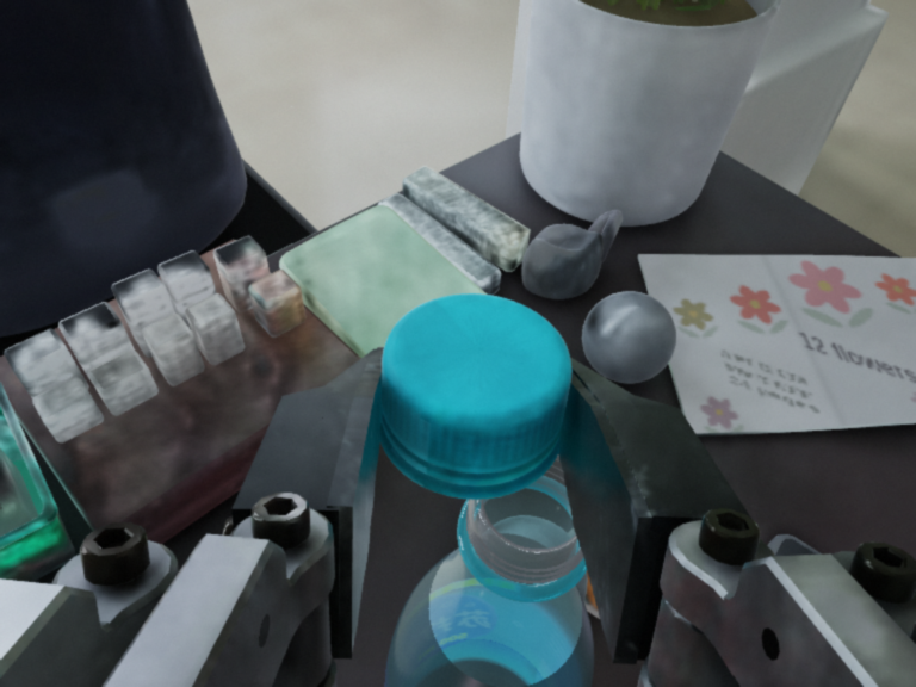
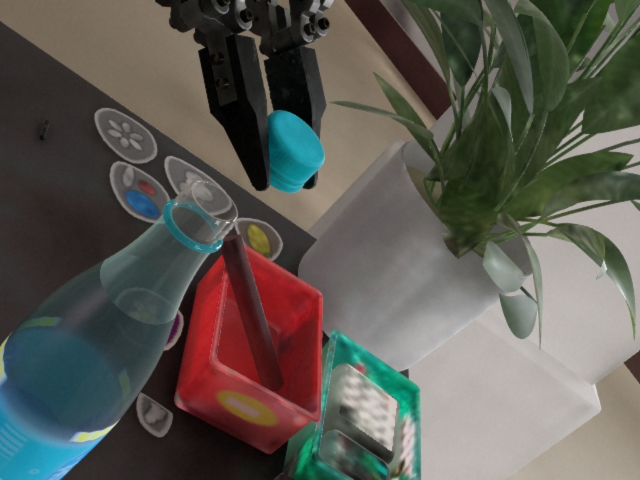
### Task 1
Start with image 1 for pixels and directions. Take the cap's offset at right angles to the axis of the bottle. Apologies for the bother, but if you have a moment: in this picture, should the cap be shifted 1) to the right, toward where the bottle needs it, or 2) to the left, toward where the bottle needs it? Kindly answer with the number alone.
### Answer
1
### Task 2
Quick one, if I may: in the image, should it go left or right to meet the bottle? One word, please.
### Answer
right
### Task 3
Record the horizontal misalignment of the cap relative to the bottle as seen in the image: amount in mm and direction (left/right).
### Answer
14 mm left
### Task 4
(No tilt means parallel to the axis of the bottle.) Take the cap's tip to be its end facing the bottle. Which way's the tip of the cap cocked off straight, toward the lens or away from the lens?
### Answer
Toward
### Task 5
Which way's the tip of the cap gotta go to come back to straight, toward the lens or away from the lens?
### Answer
Away
